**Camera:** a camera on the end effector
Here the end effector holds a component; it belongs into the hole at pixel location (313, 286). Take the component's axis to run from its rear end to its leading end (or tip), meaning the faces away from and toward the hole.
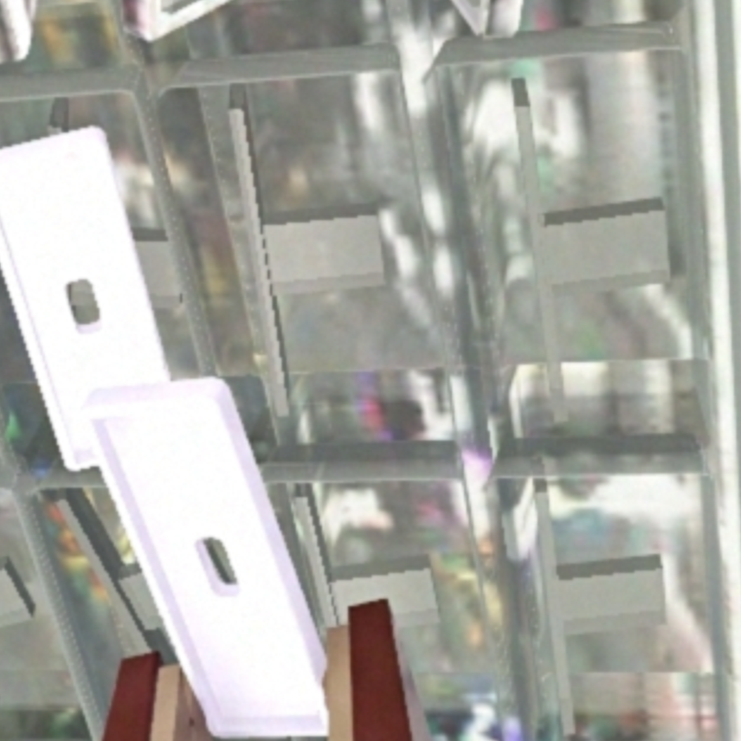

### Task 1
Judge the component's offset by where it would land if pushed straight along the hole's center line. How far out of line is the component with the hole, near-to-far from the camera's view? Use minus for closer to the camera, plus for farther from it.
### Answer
+12.1 mm
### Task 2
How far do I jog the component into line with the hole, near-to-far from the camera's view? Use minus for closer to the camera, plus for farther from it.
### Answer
-12.1 mm
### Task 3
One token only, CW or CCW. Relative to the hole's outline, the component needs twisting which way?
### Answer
CW
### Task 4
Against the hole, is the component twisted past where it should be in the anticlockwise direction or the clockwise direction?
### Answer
anticlockwise
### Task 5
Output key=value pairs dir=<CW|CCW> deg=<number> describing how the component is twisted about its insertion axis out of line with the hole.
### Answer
dir=CCW deg=6
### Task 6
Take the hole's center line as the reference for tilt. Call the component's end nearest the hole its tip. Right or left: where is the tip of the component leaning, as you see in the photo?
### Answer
right
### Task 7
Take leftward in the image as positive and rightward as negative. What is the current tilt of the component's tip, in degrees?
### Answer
-4°
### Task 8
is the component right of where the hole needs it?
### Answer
no
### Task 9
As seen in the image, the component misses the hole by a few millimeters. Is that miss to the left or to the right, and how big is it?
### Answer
To the left, 1.1 mm
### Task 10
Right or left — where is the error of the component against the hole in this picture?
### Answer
Left
